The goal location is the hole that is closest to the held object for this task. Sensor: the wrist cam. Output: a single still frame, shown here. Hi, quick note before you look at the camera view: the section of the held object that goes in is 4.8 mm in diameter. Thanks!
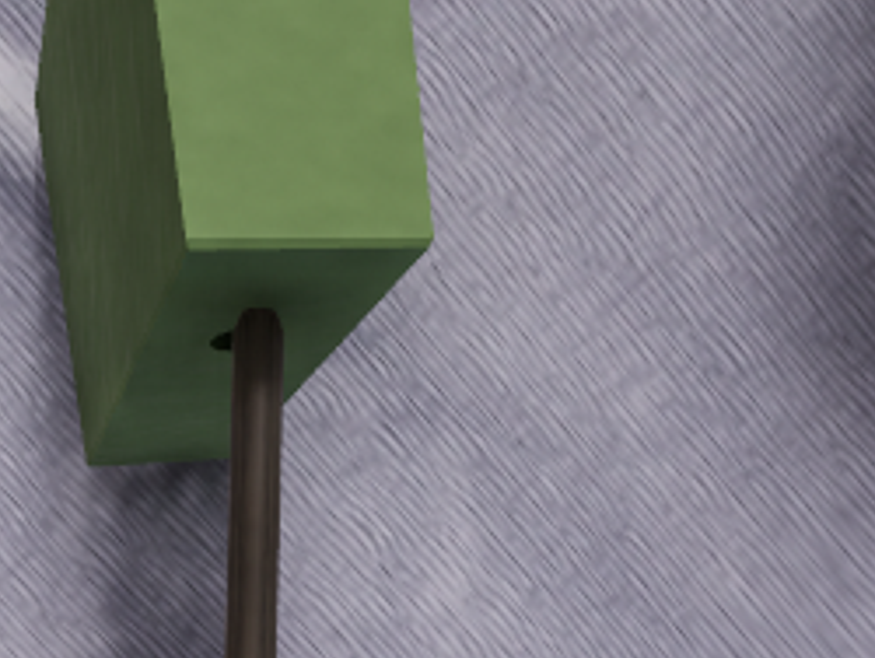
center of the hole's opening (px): [241, 340]
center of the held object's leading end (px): [259, 313]
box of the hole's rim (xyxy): [209, 328, 273, 351]
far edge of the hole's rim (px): [243, 350]
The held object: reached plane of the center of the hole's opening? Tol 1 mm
yes
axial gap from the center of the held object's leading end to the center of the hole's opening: 0.6 mm
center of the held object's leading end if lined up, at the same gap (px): [242, 347]
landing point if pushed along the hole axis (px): [258, 306]
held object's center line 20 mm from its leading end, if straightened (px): [288, 551]
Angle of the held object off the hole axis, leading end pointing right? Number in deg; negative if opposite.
9
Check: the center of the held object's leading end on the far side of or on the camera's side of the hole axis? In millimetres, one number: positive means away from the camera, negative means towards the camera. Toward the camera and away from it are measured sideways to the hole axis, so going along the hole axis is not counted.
-8.0
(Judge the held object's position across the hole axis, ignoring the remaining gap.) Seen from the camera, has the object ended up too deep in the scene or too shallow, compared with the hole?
Too shallow
